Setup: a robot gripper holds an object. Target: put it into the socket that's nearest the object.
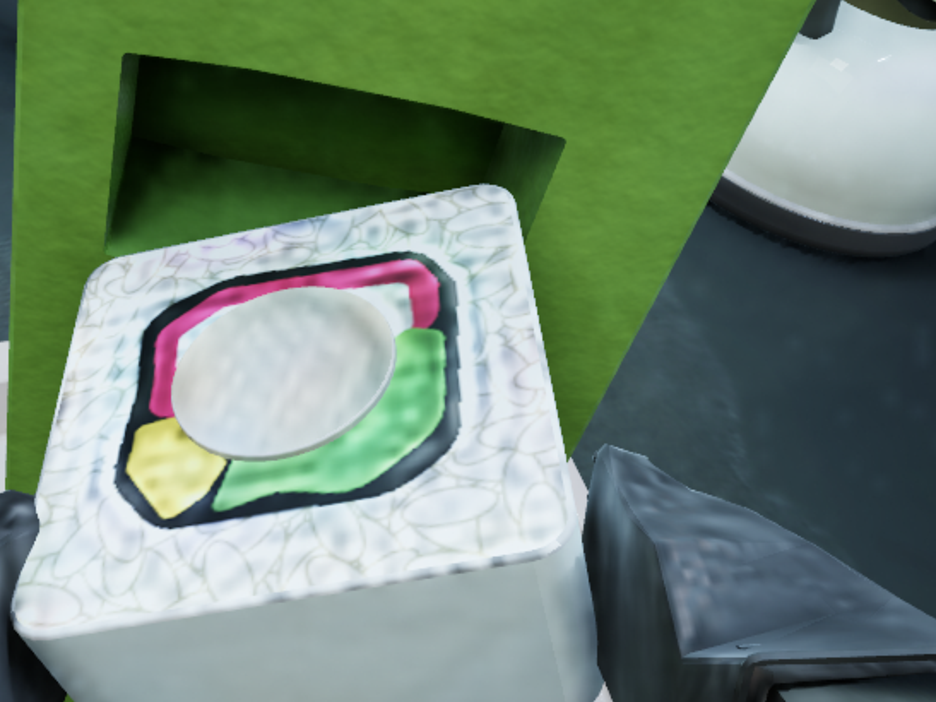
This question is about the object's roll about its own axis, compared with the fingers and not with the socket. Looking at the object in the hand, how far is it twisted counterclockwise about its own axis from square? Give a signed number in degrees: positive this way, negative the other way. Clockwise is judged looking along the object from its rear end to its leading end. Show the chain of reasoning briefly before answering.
Across its leading end, its midline runs from (135,340) to (521,266)
Square in the fingers, that would run from (124,312) to (522,295)
So it's rolled about 11° counterclockwise
So: 11
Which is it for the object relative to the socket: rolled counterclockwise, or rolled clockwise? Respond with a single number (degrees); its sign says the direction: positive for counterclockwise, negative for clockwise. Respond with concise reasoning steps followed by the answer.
Across its leading end, its midline runs from (135,340) to (521,266)
Matched to the socket, that would run from (122,272) to (513,332)
So it's rolled about 26° counterclockwise
So: 26
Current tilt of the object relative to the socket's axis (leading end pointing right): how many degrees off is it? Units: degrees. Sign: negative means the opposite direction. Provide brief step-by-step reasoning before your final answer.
Leading end at (324,303)
30 mm back along its center line: (323,584)
If it were straight, that would be at (319,585)
The difference has a component of 4.1 px right
At about 13.99 px/mm, that's 4.1 / 13.99 = 0.3 mm
Its rear end leans asin(0.3 / 30) = 1° that way, so its leading end points left
So: -1
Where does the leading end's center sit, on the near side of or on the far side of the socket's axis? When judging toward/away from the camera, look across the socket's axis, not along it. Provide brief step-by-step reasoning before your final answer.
Leading end at (324,303), socket at (327,198)
Gap along the axis ≈ 9.7 mm
Pushed straight in, it lands at (325,236)
Its miss has a component of 38.4 px to the far side
Scale that way ≈ 8.31 px/mm
Offset = 38.4 / 8.31 = 4.6 mm
So: Far side
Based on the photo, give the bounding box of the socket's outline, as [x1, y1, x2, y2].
[102, 44, 570, 322]
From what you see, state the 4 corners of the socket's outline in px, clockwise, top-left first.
(123,44), (570,131), (491,322), (102,259)
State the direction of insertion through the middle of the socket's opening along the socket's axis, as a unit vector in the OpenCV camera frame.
[-0.03, -0.69, 0.73]
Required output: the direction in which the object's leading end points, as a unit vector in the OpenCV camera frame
[-0.04, -0.68, 0.73]
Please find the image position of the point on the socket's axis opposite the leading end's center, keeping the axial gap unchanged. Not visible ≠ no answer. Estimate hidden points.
(326,264)
